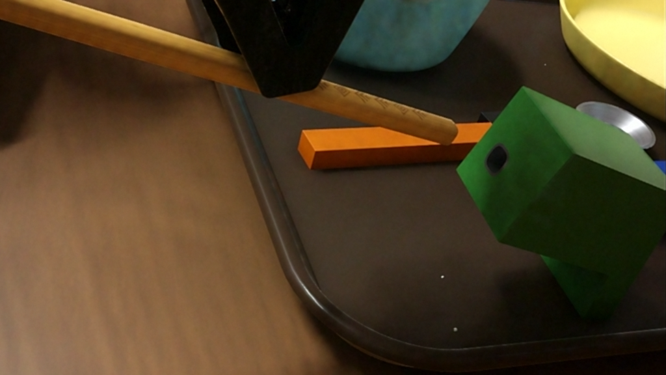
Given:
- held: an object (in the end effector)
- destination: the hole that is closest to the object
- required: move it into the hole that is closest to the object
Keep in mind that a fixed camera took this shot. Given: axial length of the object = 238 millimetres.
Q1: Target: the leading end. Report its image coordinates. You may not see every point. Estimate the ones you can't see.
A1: (450,133)

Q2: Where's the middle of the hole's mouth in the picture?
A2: (496,159)

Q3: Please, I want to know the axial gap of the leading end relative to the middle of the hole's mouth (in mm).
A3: 21.5 mm

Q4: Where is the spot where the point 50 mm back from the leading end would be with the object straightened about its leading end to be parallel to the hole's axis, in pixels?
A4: (307,78)

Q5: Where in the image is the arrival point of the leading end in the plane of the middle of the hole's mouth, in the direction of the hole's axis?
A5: (502,153)

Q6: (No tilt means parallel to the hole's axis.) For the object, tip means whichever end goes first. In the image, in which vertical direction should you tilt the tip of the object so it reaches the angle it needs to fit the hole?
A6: Down

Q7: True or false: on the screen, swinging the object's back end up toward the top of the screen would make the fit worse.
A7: False

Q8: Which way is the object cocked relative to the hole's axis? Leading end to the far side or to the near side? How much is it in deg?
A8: Far side, 6 deg

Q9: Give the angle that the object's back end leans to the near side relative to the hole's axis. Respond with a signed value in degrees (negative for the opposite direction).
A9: 6

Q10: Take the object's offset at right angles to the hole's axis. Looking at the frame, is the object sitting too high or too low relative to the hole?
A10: Too high

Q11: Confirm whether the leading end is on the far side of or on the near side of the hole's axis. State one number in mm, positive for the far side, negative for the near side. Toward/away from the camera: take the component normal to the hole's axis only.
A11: -1.5
